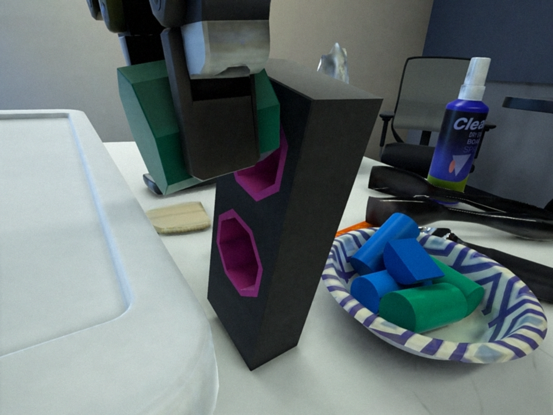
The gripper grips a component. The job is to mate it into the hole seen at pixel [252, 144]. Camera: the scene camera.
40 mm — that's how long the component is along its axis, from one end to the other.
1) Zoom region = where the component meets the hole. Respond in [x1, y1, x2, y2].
[140, 0, 450, 310]
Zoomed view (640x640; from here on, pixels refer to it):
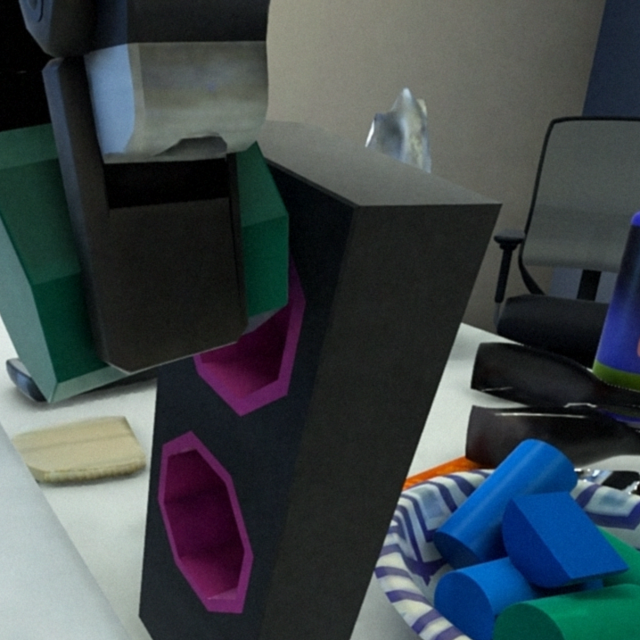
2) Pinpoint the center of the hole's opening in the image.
(231, 298)
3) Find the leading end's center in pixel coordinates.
(229, 221)
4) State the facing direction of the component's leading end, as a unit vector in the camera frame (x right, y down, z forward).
[0.83, -0.37, 0.43]
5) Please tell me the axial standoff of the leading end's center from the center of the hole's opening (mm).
10
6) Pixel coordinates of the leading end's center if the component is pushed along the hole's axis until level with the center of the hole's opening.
(276, 219)
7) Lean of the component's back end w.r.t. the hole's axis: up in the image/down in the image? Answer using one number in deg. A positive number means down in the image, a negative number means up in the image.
11
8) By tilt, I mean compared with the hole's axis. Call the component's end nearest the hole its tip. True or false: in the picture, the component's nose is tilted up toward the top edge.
True
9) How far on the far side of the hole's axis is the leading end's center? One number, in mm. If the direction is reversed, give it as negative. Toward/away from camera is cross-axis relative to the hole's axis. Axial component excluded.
-19
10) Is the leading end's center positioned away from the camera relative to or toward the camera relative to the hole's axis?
toward
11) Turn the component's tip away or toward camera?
away
